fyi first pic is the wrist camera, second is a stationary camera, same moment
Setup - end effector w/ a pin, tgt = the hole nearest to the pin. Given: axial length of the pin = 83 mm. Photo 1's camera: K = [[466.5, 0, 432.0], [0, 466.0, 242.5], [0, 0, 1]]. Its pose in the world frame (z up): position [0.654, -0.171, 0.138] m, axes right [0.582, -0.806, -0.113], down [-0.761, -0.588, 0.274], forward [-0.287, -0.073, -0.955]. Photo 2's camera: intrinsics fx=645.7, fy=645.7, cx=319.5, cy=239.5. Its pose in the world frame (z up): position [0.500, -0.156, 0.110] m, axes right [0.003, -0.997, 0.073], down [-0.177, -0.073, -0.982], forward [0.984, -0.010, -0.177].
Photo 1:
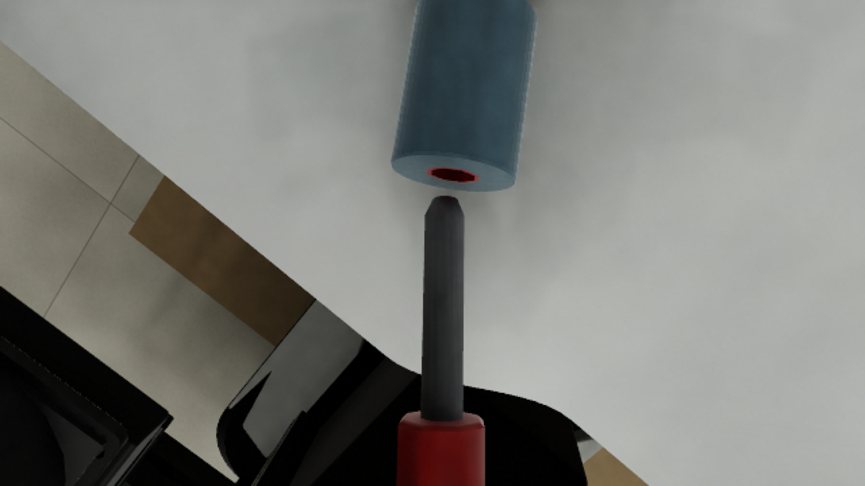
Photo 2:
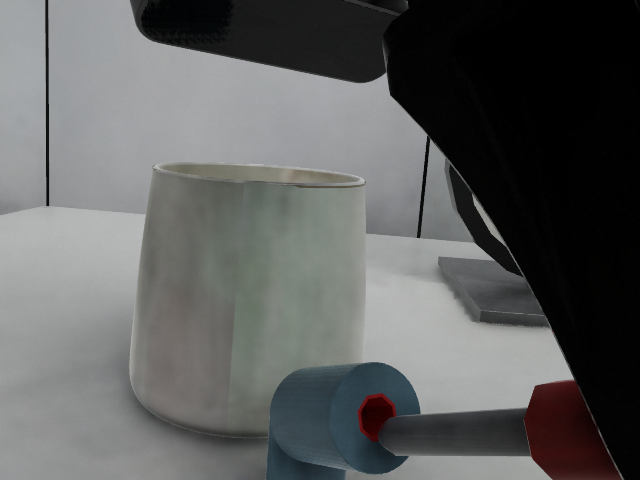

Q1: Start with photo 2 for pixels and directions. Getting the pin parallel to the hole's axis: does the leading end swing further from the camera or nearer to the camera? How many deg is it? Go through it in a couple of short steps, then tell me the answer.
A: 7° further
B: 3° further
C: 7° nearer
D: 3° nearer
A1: If it were straight, the pin would be seen about 34° from end-on
It's seen about 41° from end-on
Its rear end leans 41 - 34 = 7° further from the camera, so its leading end points nearer to the camera
=> A
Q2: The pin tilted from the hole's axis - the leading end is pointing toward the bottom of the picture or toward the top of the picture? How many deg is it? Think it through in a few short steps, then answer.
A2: Leading end at (386, 435)
30 mm back along its center line: (491, 432)
If it were straight, that would be at (477, 444)
The difference has a component of 12.8 px toward the top of the picture
At about 5.6 px/mm, that's 12.8 / 5.6 = 2.3 mm
Its rear end leans asin(2.3 / 30) = 4° that way, so its leading end points toward the bottom of the picture
=> Down, 4°
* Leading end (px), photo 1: (445, 198)
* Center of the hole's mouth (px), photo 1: (452, 175)
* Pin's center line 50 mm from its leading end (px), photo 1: (441, 454)
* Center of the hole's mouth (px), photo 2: (377, 417)
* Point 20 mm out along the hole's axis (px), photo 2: (431, 420)
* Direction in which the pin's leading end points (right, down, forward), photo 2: [-0.58, 0.25, 0.77]
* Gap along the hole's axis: 4.1 mm
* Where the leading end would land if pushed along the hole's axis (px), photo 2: (376, 434)
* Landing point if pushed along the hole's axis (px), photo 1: (447, 179)
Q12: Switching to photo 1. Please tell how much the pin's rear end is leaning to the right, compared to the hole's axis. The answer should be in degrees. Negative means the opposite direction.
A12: +7
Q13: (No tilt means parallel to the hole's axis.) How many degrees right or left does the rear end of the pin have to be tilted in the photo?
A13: 7° left.
